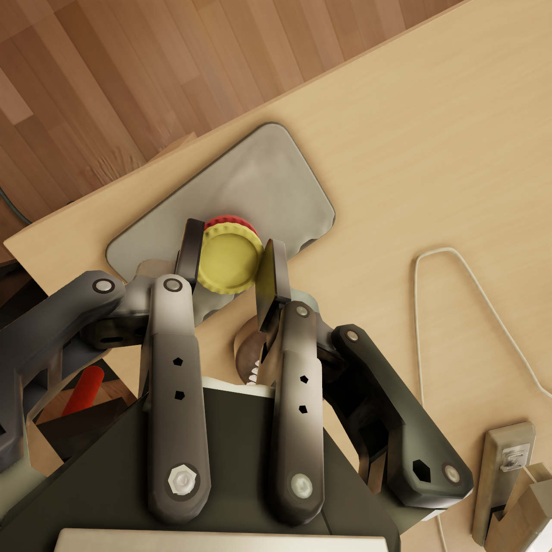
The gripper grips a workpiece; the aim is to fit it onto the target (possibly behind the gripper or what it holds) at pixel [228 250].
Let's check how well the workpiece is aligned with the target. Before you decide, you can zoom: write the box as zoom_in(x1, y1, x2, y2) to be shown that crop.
zoom_in(140, 180, 280, 320)
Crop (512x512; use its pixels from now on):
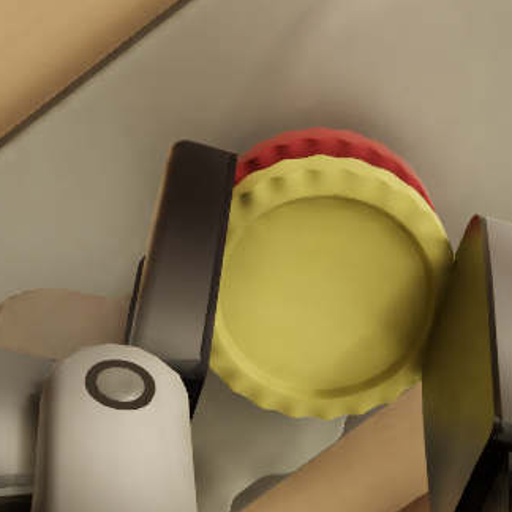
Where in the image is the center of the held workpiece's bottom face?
[322, 281]
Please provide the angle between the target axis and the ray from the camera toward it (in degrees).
20 deg
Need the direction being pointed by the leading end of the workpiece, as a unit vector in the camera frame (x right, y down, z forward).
[-0.17, -0.42, 0.89]
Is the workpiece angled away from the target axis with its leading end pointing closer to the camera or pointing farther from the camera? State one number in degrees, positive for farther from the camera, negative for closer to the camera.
-2
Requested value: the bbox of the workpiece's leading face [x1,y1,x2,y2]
[187, 154, 453, 398]
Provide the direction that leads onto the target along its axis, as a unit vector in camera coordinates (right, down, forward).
[-0.15, -0.40, 0.90]
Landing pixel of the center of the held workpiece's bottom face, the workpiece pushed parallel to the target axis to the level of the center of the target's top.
[318, 240]
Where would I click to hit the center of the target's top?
[322, 257]
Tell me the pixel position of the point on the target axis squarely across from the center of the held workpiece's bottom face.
[327, 299]
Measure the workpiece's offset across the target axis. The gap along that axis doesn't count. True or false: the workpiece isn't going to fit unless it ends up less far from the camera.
False
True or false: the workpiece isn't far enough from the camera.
True
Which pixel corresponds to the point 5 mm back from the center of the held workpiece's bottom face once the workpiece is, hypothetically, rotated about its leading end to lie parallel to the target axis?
[324, 296]
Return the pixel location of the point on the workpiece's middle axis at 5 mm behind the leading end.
[324, 297]
